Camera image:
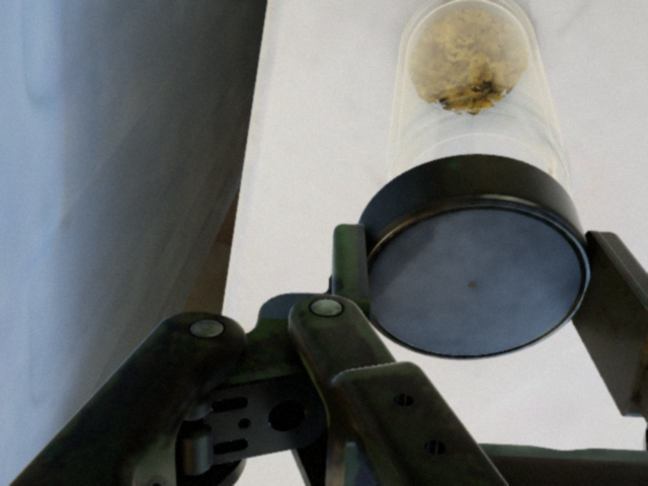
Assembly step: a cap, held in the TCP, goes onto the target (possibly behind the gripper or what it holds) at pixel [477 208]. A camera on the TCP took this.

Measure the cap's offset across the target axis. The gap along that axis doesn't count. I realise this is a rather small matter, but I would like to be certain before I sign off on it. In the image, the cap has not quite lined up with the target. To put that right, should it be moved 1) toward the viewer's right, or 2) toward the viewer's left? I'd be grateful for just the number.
1

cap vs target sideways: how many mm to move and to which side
3 mm, right

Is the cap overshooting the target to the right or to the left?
left

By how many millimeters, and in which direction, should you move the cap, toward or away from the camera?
2 mm away from the camera

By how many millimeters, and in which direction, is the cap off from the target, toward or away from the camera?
2 mm toward the camera

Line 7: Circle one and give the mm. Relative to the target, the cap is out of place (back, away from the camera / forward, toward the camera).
Forward, toward the camera, 2 mm

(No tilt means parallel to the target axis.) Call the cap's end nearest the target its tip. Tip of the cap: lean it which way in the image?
Right

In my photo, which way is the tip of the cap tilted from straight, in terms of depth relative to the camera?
Toward the camera
